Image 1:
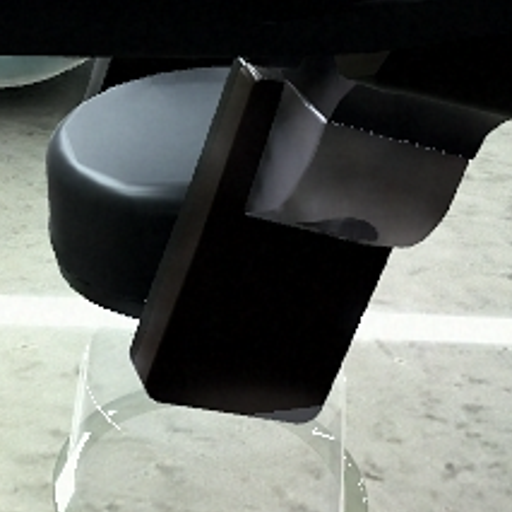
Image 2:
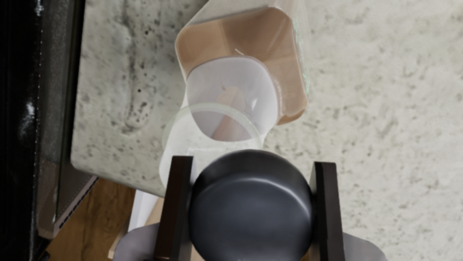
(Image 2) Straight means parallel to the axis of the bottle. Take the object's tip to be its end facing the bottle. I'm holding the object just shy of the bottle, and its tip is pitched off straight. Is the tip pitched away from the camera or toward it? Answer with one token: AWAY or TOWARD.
AWAY
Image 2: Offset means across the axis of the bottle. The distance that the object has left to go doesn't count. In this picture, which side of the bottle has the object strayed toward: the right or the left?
It has strayed toward the right.
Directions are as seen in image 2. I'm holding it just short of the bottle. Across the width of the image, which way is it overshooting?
To the right.
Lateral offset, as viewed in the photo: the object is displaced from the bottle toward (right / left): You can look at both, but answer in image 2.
Right
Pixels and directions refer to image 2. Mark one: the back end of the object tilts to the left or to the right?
right
